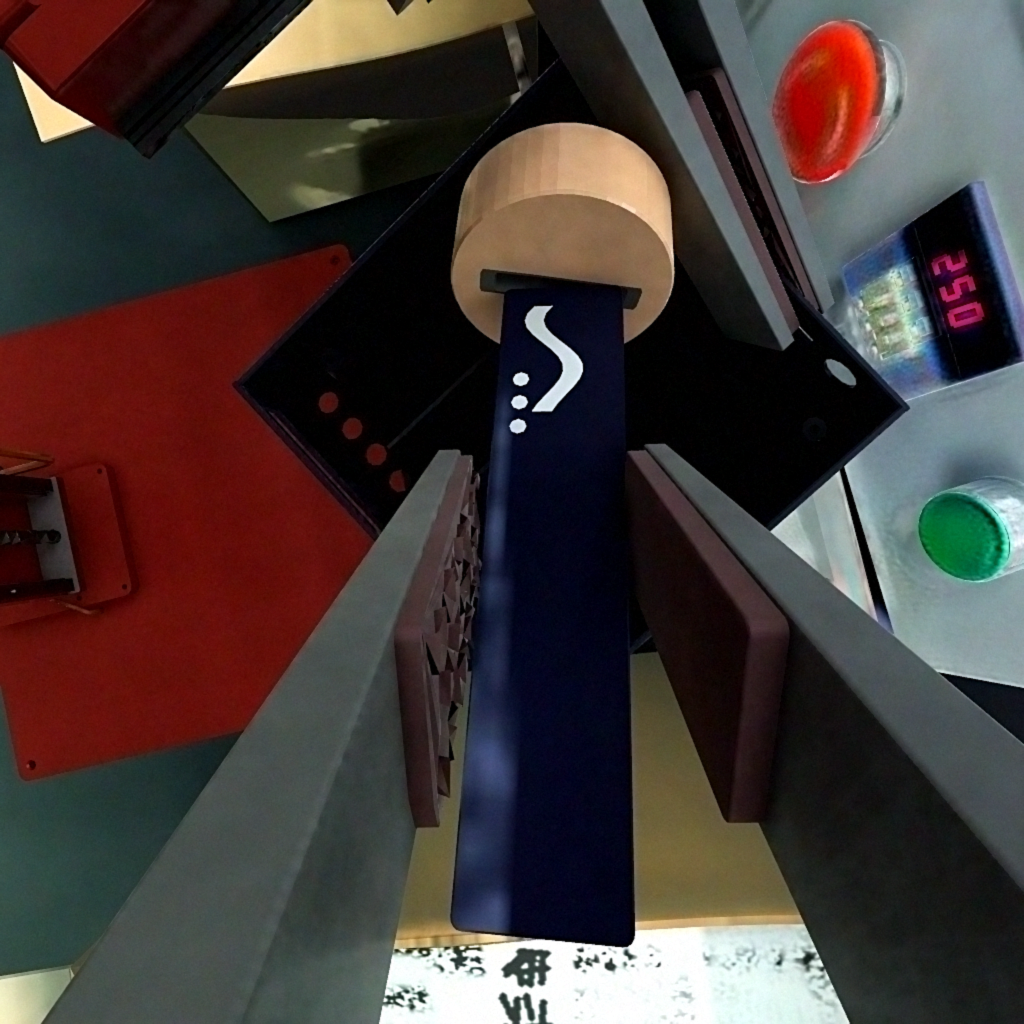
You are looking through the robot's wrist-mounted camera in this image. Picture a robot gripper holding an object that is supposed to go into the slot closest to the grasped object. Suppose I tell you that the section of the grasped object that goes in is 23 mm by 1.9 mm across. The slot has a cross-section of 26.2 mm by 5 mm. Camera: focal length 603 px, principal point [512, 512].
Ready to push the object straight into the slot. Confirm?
No. Roll the object 12.1° clockwise, as seen from its back end. Then push it straight in.

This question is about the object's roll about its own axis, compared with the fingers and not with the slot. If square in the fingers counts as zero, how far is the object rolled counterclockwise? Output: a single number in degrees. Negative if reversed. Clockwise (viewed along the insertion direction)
4.8
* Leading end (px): [563, 289]
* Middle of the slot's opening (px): [560, 289]
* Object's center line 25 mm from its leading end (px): [559, 395]
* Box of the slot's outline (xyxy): [493, 271, 629, 306]
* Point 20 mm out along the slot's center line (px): [556, 373]
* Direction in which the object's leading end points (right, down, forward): [0.06, -0.91, 0.41]
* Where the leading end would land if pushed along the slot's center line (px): [563, 288]
